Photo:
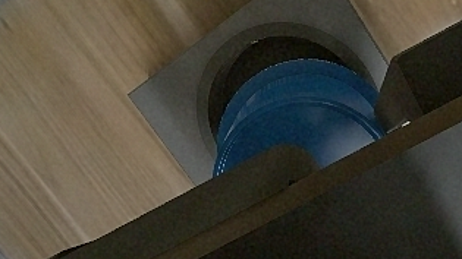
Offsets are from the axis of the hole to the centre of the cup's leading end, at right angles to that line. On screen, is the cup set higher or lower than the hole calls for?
lower

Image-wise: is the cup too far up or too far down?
Too far down

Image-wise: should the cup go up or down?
Up

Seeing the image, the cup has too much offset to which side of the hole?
The right

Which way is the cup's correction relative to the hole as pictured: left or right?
Left

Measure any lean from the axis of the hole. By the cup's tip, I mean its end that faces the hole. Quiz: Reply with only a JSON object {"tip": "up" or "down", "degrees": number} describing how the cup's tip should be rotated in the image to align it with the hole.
{"tip": "up", "degrees": 6}

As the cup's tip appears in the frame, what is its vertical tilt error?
Tip tilted down

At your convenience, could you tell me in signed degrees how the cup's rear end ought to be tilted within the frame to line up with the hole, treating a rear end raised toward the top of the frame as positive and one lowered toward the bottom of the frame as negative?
-6°

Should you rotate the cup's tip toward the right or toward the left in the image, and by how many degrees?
Toward the right, 11°

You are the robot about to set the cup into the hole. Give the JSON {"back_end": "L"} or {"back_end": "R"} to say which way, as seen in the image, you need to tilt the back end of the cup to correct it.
{"back_end": "L"}

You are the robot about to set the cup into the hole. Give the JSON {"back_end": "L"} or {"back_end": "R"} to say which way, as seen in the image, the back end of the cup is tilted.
{"back_end": "R"}
